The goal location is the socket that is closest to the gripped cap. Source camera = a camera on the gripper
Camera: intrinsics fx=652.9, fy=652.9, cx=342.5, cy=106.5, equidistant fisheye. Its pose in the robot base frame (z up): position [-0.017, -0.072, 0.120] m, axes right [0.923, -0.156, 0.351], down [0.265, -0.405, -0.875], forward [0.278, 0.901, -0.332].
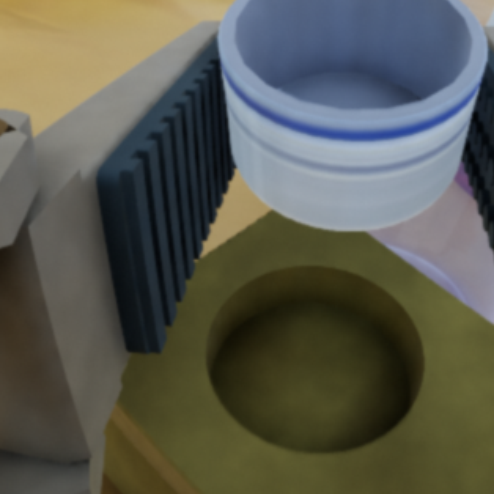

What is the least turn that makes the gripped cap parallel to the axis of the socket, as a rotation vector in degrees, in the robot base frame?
[-3, 4, 0]
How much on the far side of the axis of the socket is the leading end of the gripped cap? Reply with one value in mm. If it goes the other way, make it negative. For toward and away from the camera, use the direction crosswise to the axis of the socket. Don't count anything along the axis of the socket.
15.0
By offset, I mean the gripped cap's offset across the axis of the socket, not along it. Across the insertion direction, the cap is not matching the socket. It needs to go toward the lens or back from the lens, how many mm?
Toward the lens, 15.0 mm.
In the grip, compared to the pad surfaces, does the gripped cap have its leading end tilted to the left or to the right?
Left
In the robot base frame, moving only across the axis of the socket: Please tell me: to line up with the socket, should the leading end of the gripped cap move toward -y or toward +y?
-y
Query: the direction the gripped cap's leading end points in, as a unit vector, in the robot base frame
[0.34, 0.32, -0.88]
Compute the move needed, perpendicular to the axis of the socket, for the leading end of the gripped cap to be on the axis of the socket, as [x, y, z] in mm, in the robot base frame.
[-1.9, -14.1, -4.6]
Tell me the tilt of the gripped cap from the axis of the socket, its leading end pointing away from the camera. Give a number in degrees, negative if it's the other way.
4
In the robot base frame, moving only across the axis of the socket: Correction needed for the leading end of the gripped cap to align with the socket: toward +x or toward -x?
-x
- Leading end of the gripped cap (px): (346, 145)
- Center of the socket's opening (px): (316, 352)
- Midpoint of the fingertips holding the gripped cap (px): (350, 88)
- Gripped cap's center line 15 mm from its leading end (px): (351, 65)
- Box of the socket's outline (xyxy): [205, 265, 424, 453]
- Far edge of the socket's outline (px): (329, 267)
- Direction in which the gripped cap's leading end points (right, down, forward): [-0.04, 0.74, 0.68]
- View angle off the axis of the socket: 30°
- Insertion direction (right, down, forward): [-0.11, 0.77, 0.62]
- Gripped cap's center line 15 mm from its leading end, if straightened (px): (359, 61)
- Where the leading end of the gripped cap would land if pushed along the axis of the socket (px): (324, 282)
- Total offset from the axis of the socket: 15.0 mm
